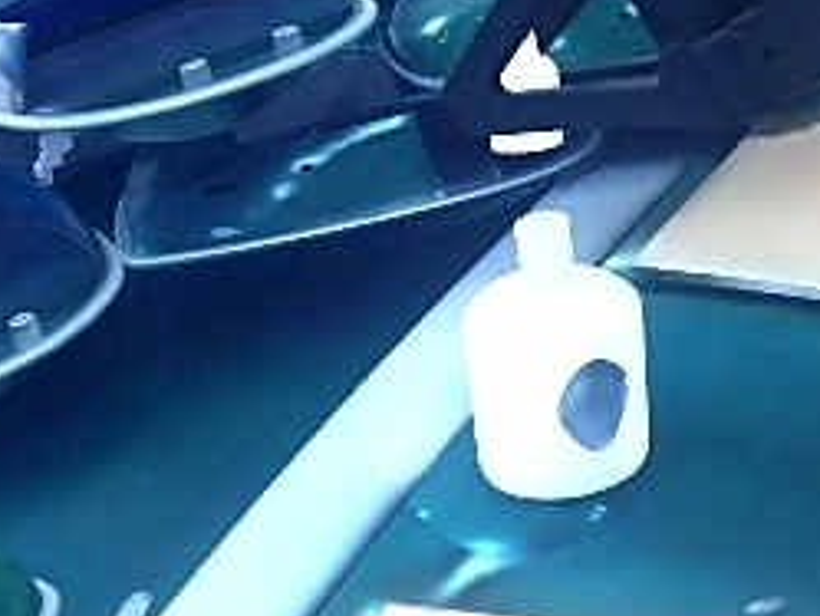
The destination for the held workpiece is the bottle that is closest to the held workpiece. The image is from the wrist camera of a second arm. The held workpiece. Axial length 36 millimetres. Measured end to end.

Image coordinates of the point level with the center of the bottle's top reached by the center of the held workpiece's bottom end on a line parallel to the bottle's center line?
x=536, y=224
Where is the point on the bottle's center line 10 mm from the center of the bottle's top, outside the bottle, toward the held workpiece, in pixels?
x=537, y=185
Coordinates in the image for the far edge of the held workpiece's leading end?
x=525, y=134
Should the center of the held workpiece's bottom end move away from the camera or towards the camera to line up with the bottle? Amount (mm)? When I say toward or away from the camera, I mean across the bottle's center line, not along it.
Unclear from this view: somewhere between 2.0 mm towards and 8.0 mm away. I'd look again from closer, or from another side.
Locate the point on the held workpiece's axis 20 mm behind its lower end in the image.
x=520, y=66
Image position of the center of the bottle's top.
x=541, y=220
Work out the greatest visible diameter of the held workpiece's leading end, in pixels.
73 px
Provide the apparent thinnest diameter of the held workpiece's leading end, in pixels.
17 px
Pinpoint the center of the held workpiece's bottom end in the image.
x=526, y=143
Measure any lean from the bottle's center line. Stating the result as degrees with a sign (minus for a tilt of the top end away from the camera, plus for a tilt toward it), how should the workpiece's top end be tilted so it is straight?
+5°
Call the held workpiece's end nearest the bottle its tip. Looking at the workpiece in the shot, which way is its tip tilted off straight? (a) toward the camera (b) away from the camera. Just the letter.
a
